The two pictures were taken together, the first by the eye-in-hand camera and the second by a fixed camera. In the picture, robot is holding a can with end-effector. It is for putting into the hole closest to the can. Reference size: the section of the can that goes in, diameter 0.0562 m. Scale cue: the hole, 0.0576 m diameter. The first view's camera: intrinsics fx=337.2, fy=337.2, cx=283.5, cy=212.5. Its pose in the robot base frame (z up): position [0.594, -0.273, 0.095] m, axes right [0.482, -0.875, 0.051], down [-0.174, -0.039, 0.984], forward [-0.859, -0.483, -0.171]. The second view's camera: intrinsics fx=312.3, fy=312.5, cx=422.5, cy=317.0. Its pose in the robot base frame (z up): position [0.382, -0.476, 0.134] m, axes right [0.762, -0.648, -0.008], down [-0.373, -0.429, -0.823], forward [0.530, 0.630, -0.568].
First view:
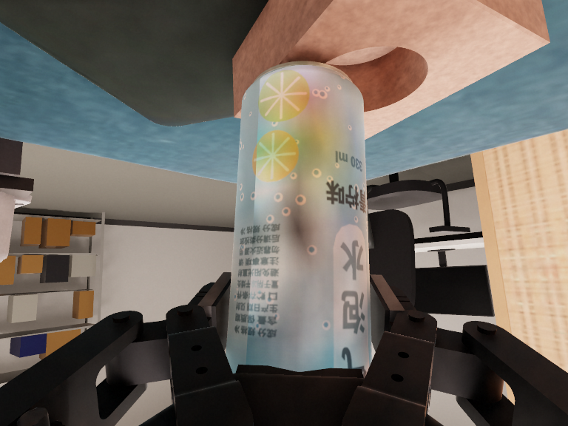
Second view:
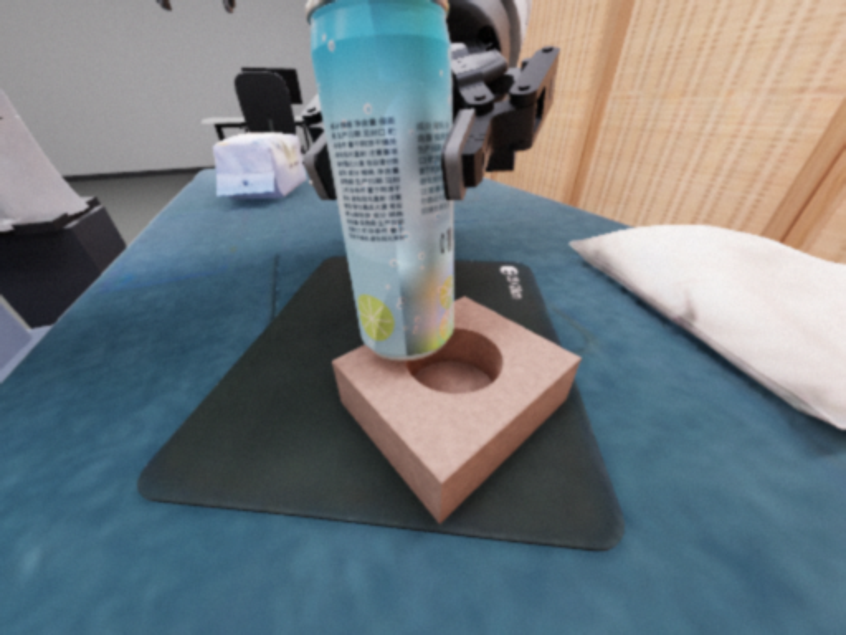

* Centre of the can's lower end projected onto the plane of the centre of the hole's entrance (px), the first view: [301, 85]

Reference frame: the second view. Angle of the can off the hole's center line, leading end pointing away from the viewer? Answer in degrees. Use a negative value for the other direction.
-5.0

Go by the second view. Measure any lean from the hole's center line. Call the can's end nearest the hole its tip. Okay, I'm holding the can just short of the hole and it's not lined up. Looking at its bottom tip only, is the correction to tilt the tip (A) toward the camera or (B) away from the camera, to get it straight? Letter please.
B

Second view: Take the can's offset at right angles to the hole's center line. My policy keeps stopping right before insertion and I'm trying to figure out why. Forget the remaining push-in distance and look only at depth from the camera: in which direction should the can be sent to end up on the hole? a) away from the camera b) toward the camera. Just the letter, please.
b

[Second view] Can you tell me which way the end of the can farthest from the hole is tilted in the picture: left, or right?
Left
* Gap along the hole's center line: 0.44 cm
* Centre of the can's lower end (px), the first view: [302, 94]
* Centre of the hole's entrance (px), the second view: [453, 356]
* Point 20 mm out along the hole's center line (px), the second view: [455, 329]
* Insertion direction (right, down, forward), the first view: [-0.05, -0.98, 0.17]
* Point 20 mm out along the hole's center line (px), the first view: [367, 125]
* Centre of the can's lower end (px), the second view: [408, 337]
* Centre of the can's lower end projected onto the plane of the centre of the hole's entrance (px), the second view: [408, 343]
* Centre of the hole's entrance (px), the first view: [363, 85]
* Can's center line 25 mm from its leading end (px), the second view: [404, 301]
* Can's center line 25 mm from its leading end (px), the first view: [301, 143]

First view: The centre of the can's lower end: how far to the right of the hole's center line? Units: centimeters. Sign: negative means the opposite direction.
-2.88

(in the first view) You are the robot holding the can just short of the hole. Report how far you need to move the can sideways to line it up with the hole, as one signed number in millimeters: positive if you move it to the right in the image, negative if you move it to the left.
+28.8 mm
